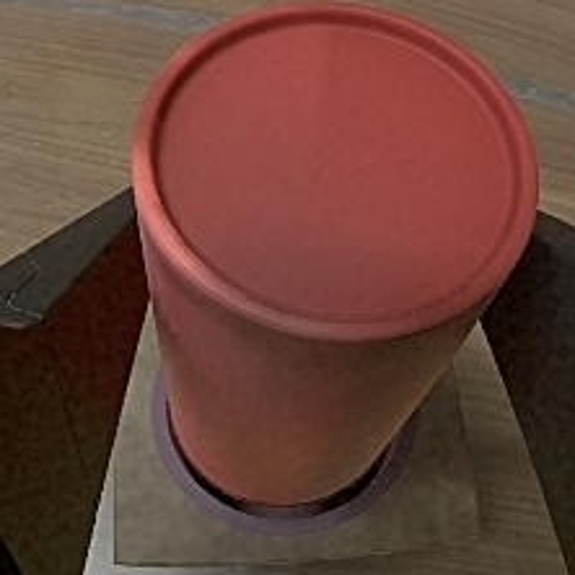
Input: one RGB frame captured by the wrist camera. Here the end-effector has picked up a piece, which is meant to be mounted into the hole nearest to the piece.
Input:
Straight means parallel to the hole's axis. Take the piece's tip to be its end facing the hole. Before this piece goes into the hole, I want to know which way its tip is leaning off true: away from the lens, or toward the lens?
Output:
Away from the lens

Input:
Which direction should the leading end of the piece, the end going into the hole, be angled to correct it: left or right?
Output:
right
